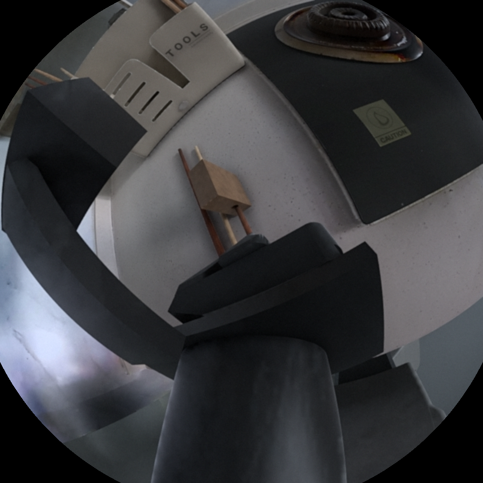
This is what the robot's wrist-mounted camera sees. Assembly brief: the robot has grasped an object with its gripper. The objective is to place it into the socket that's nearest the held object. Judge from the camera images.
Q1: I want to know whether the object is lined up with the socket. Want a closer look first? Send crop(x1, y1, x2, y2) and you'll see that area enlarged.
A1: crop(200, 150, 300, 250)
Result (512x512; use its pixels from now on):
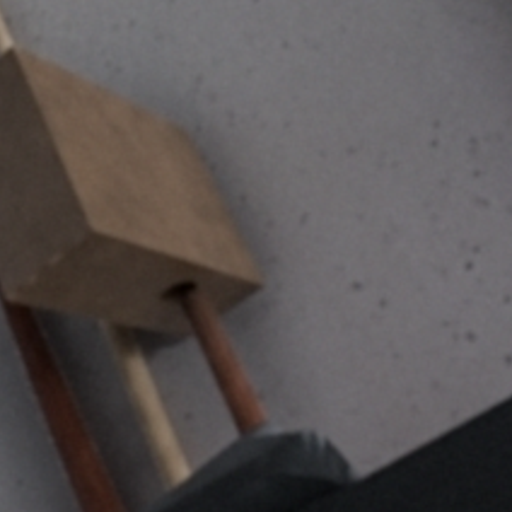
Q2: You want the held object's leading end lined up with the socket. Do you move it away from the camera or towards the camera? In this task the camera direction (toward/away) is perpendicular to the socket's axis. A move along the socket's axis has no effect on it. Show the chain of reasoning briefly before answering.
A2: Leading end at (191,296), socket at (177,293)
Gap along the axis ≈ 0.8 mm
Pushed straight in, it lands at (189,292)
Its miss has a component of 4.0 px away from the camera
Scale that way ≈ 2.5 px/mm
Offset = 4.0 / 2.5 = 1.6 mm
Answer: towards
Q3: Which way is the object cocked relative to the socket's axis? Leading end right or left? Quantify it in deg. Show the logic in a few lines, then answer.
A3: Leading end at (191,296)
20 mm back along its center line: (239,399)
If it were straight, that would be at (239,399)
The difference has a component of 0.7 px right
At about 6.22 px/mm, that's 0.7 / 6.22 = 0.1 mm
Its back end leans asin(0.1 / 20) = 0° that way
Answer: 0 deg
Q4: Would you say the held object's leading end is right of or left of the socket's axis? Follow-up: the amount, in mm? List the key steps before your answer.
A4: Leading end at (191,296), socket at (177,293)
Gap along the axis ≈ 0.8 mm
Pushed straight in, it lands at (189,292)
Its miss has a component of 11.2 px right
Scale that way ≈ 5.99 px/mm
Offset = 11.2 / 5.99 = 1.9 mm
Answer: 1.9 mm right
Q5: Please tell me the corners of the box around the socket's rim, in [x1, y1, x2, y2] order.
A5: [157, 280, 198, 305]
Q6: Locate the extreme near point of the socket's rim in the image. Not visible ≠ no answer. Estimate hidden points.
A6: (173,284)
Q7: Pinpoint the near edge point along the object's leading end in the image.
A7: (188,290)
